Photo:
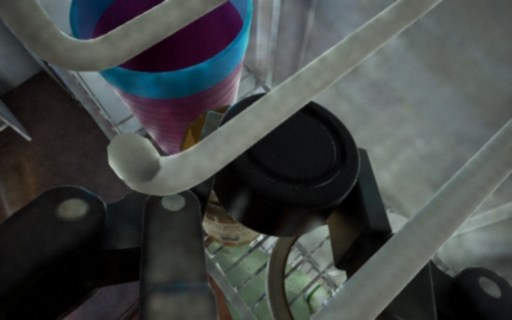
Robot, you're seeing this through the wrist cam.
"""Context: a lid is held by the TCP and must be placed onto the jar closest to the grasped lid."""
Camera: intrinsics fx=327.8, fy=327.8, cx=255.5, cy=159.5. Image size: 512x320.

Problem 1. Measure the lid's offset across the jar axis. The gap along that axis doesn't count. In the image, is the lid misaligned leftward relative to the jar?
No

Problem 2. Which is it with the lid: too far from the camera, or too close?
Too close to the camera, 15.7 mm.

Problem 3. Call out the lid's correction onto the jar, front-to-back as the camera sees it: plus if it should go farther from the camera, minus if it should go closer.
+15.7 mm

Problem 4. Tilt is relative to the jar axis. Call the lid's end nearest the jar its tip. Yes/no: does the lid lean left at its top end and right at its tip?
no

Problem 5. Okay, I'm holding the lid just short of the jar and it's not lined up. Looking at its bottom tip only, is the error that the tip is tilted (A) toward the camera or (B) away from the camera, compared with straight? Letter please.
A

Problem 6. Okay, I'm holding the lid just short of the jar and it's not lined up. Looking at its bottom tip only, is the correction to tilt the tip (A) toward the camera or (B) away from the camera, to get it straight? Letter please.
B
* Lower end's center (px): (275,177)
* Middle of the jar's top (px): (228,146)
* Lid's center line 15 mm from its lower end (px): (287,150)
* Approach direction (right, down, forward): [-0.04, 0.41, 0.91]
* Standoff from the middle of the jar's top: 1.02 cm
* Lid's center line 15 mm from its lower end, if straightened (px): (279,159)
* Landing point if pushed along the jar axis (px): (272,187)
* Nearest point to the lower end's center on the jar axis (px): (227,134)
